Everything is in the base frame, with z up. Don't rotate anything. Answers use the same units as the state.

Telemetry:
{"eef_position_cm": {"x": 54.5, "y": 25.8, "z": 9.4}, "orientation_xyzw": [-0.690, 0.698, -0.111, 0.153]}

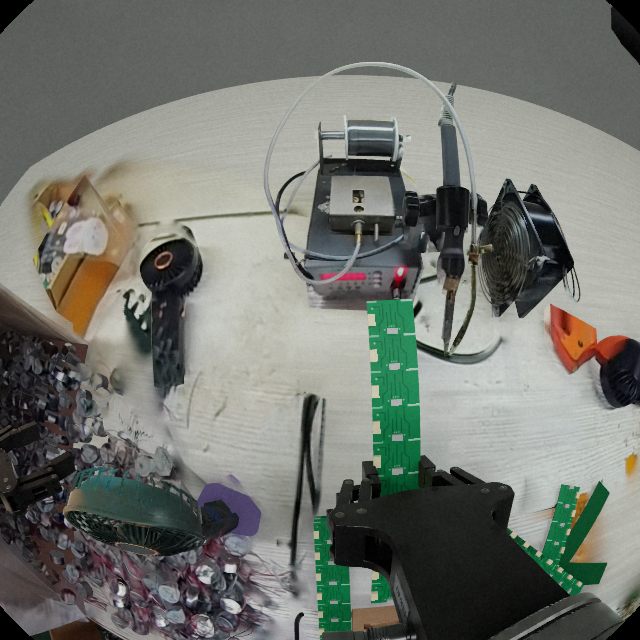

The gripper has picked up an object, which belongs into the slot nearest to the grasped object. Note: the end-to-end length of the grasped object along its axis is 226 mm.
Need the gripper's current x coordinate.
54.5 cm
